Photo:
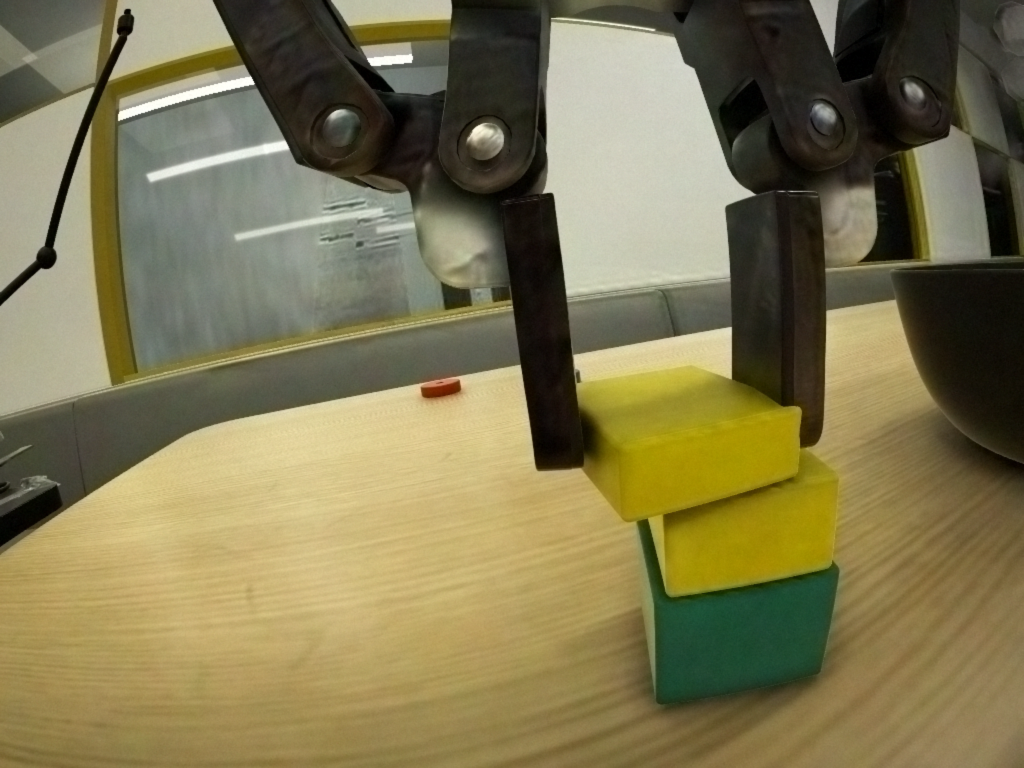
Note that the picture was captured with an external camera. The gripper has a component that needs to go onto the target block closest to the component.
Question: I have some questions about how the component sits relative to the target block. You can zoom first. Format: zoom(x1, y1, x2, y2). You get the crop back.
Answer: zoom(390, 238, 920, 768)
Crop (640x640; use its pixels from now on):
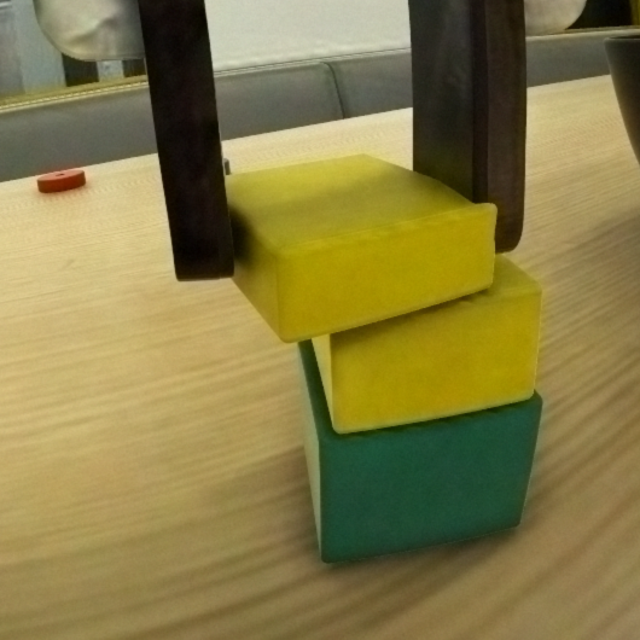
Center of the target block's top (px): (408, 259)
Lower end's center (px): (335, 269)
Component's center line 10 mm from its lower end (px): (334, 196)
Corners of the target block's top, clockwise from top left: (300, 239), (459, 217), (547, 283), (328, 320)
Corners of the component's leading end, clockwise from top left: (203, 249), (367, 217), (495, 289), (282, 350)
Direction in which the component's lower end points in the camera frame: [0.12, 0.97, 0.23]
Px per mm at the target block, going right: 6.9
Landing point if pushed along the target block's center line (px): (336, 282)
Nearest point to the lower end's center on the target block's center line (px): (407, 246)
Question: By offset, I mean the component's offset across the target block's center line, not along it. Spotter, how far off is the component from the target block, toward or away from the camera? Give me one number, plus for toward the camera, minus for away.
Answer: +7.1 mm
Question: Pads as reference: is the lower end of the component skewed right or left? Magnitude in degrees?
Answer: 0.1° right
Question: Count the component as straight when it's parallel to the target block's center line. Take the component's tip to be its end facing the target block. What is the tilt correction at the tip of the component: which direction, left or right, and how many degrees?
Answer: Right, 3.2°
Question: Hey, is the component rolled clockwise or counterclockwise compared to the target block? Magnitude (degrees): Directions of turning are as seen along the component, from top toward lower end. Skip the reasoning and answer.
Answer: 17.4° counterclockwise
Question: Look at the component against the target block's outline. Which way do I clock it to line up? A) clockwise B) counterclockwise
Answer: A
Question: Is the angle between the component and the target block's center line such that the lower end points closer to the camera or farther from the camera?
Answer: Farther
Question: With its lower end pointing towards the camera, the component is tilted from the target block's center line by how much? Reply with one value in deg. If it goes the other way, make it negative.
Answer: -2.8
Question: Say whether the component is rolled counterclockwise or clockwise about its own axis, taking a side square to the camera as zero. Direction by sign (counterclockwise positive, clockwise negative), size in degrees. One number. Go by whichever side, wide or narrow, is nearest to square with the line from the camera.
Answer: 26.3
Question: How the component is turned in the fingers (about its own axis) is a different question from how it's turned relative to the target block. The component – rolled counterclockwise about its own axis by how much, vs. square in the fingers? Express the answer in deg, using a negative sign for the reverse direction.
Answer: 15.0
